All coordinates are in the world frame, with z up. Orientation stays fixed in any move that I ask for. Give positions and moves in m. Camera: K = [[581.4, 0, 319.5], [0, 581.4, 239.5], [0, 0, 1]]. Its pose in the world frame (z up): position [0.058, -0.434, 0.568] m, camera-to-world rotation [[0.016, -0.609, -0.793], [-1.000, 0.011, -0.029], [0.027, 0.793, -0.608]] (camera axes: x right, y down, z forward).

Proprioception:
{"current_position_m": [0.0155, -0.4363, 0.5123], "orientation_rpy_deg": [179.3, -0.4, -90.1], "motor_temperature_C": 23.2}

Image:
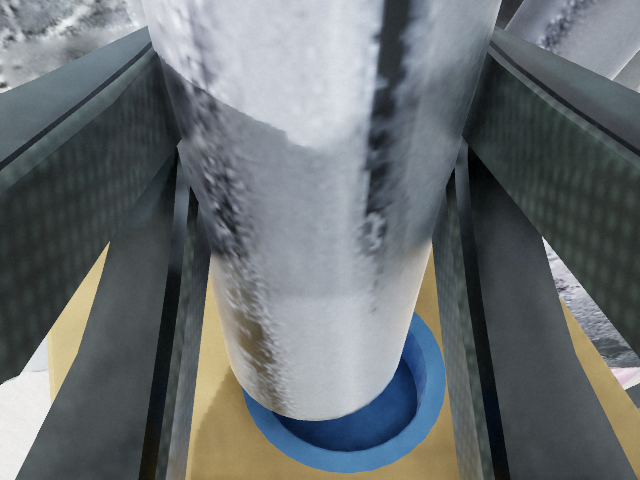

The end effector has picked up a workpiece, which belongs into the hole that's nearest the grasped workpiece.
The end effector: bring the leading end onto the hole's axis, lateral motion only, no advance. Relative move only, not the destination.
[0.0000, -0.0061, -0.0004]
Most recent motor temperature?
23.2 C
